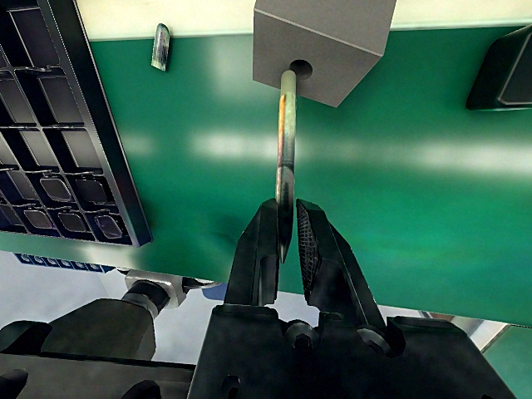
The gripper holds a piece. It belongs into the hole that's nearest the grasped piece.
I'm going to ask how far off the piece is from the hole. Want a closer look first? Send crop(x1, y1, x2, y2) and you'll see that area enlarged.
crop(250, 10, 350, 110)
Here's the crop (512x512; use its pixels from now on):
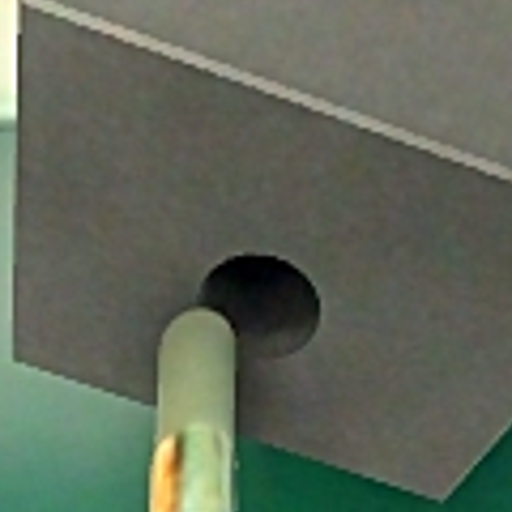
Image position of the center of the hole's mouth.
[258, 310]
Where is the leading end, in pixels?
[198, 337]
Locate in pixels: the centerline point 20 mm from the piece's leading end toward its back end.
[193, 476]
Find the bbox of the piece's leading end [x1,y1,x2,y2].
[160, 303, 236, 369]
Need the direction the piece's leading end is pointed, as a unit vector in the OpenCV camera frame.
[0.05, -0.99, 0.15]
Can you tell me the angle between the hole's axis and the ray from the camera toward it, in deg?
49 deg
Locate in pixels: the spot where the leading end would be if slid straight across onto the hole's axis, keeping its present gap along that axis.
[253, 328]
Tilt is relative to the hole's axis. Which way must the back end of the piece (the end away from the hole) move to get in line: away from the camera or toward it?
Away from the camera
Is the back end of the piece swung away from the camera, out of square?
No
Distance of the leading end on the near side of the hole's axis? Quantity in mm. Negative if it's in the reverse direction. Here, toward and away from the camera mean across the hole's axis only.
-3.9
